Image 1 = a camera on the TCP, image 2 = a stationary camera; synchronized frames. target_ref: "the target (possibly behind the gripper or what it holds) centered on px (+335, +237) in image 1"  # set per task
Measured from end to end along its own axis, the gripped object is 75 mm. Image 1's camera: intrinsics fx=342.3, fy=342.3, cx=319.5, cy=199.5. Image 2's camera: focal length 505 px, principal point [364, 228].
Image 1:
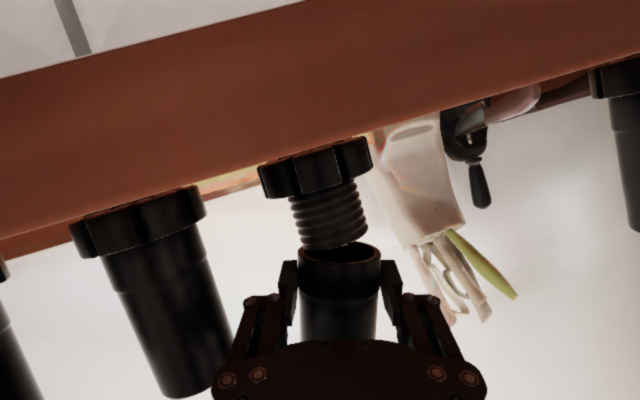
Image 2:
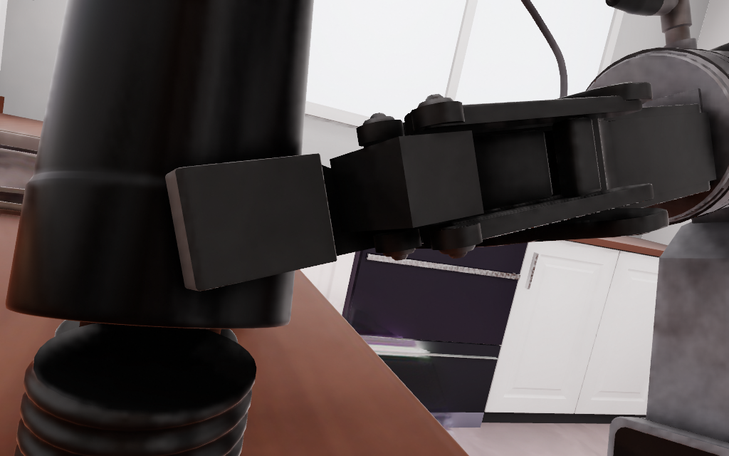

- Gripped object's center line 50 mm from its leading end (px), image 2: [197, 35]
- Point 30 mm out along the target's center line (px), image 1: [350, 289]
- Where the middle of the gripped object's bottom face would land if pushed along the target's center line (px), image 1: [335, 237]
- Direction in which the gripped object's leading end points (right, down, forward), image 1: [0.01, -0.99, -0.16]
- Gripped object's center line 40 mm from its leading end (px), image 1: [337, 321]
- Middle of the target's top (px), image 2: [152, 358]
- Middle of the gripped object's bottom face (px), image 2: [160, 315]
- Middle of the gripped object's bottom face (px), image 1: [339, 250]
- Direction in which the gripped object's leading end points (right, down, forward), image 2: [-0.08, 0.99, -0.13]
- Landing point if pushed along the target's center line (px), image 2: [153, 358]
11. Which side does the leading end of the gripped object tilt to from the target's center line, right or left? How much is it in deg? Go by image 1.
Right, 16°
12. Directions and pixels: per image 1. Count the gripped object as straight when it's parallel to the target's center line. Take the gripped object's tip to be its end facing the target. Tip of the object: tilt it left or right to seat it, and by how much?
Left by 16°
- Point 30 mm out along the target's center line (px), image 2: [181, 184]
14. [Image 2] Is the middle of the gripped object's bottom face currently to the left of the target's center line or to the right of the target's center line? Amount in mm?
0 mm
